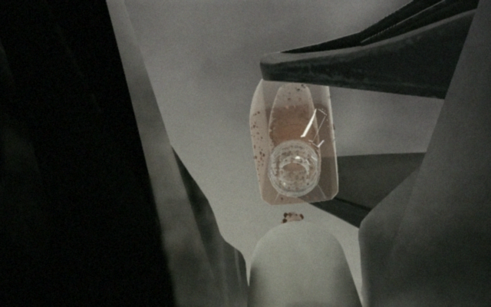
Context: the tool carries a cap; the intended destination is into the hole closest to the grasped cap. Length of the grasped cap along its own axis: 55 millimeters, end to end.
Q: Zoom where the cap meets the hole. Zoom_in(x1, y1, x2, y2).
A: zoom_in(210, 77, 440, 307)
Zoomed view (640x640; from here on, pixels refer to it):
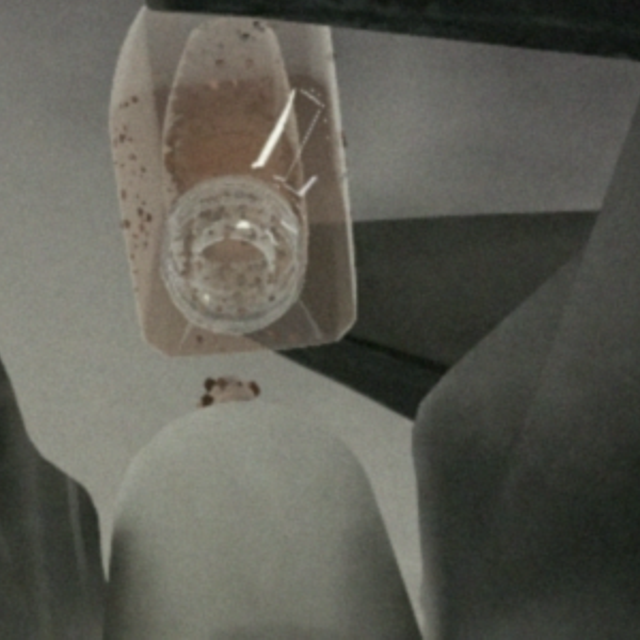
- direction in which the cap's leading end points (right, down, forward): [0.04, -0.19, 0.98]
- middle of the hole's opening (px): x=231, y=276
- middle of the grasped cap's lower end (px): x=228, y=398
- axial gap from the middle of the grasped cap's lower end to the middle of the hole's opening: 0.0177 m
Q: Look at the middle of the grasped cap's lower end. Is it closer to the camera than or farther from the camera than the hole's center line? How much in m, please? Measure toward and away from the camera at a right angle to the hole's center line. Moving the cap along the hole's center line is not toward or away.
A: farther, 0.0017 m
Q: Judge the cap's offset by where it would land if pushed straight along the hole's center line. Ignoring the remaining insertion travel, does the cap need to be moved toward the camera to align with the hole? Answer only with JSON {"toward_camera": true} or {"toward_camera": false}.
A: {"toward_camera": true}
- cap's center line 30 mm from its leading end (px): x=248, y=568
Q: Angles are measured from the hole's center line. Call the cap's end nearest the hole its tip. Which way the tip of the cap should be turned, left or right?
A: It should be turned to the right.
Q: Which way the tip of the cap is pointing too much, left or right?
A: It points too much to the left.
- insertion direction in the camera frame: [0.11, -0.36, 0.93]
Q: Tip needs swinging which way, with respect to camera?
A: Toward the camera.
